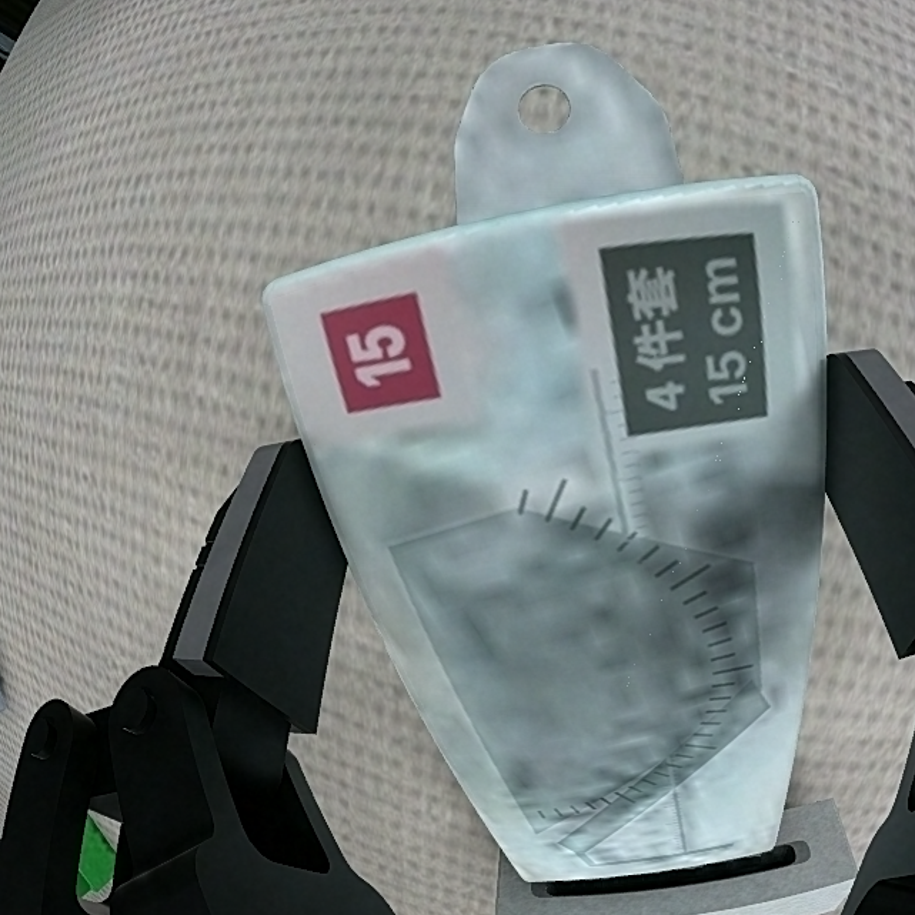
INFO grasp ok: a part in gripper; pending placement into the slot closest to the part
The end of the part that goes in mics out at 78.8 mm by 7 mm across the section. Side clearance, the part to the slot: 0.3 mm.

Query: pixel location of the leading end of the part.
(648,865)
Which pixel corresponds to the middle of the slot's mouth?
(671,876)
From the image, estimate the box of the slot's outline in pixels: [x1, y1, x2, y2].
[545, 843, 797, 896]
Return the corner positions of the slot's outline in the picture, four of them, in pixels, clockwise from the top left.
(546,875), (792,843), (797,862), (545,896)
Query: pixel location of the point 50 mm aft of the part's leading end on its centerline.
(635,793)
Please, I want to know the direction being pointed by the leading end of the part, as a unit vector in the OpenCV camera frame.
[0.14, 0.91, 0.38]
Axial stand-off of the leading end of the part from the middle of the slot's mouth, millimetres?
5.4 mm
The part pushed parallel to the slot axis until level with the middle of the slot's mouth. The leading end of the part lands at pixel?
(649,870)
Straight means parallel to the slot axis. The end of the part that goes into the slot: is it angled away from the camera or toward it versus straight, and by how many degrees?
Toward the camera, 2.1°
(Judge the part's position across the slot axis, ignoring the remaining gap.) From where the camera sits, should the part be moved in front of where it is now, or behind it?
in front
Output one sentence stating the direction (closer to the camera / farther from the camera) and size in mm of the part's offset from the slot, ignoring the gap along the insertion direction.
The part is 3.3 mm farther from the camera.
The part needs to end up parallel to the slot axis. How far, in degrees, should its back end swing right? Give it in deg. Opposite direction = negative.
-0.4
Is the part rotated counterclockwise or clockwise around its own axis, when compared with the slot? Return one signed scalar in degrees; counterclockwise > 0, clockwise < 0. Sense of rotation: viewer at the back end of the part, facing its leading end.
1.1
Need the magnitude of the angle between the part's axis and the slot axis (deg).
2.1°
